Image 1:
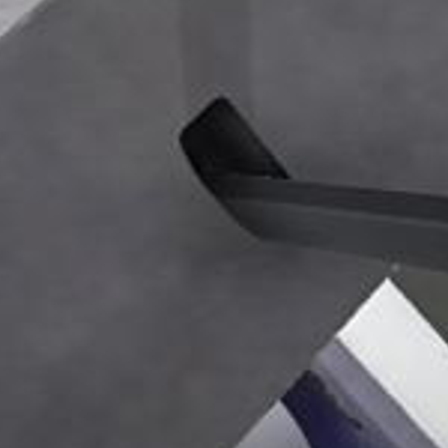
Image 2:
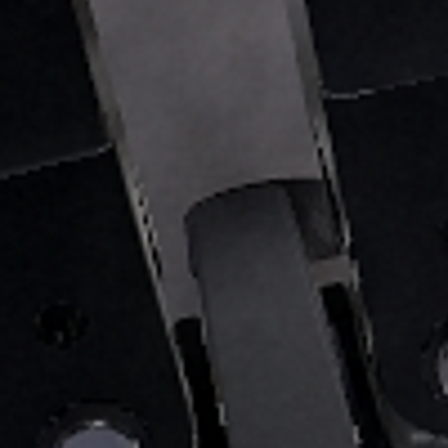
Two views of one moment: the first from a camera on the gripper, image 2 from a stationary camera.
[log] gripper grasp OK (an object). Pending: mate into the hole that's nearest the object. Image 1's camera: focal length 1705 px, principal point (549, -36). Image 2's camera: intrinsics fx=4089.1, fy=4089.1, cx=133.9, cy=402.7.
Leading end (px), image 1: (236, 206)
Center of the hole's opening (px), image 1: (233, 163)
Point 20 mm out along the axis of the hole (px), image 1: (322, 175)
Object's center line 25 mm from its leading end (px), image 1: (390, 230)
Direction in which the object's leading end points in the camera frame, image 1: [-0.74, 0.00, 0.68]
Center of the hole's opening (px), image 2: (266, 225)
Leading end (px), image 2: (237, 203)
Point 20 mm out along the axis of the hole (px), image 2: (328, 316)
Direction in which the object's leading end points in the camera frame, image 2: [-0.09, -0.53, 0.84]
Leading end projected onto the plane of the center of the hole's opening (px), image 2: (230, 193)
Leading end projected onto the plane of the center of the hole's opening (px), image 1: (227, 205)
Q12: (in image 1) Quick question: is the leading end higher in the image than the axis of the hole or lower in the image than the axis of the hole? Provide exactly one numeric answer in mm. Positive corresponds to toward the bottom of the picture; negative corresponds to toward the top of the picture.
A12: 4.5
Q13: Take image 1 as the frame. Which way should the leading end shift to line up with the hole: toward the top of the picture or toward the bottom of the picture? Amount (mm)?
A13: Up, 4.5 mm
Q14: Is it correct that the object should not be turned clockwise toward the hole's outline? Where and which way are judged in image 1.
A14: No
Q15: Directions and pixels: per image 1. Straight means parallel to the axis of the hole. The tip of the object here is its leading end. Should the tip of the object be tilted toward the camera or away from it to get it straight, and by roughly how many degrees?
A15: Away from the camera, 11°
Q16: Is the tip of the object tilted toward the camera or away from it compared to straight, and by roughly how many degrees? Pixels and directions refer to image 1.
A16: Toward the camera, 11°
